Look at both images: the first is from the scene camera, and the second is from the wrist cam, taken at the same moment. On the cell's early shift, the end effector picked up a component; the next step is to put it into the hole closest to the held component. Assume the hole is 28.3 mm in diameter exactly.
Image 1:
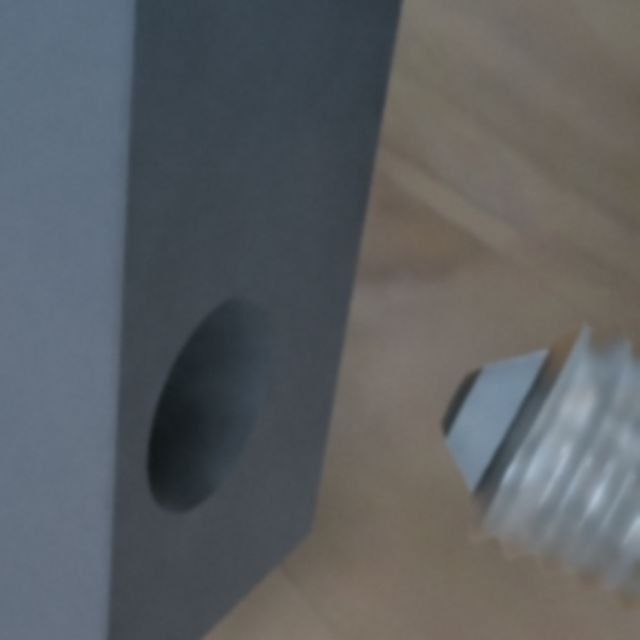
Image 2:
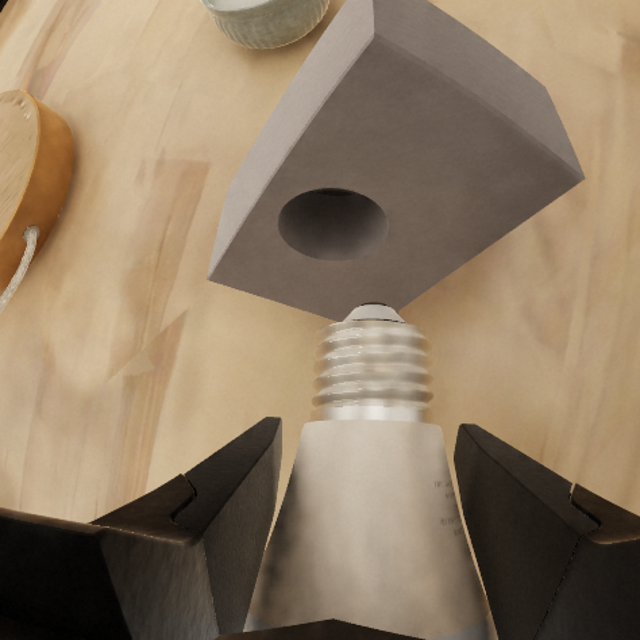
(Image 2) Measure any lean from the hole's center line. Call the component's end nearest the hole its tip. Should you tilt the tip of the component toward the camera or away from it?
away

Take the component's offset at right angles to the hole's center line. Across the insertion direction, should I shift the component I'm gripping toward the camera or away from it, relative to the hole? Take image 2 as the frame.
I should shift it away from the camera.

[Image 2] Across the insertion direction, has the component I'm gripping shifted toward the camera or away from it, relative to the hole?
It has shifted toward the camera.

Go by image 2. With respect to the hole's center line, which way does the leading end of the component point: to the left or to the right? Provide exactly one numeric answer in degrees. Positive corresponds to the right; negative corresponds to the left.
-0.3
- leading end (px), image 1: (451, 398)
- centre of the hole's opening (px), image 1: (212, 408)
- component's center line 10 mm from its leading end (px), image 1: (550, 438)
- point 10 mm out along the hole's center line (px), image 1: (289, 434)
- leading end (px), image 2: (374, 305)
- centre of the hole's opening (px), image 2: (332, 227)
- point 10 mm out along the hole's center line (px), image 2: (331, 258)
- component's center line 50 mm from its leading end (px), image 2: (369, 532)
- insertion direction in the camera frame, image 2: [0.04, -0.91, 0.41]
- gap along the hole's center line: 24 mm
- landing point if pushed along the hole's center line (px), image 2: (373, 226)
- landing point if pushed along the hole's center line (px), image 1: (253, 340)

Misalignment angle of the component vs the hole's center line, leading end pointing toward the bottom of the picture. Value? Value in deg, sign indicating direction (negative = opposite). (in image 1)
-5.7

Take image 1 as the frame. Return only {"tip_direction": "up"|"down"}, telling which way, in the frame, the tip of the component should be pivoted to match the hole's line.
{"tip_direction": "down"}
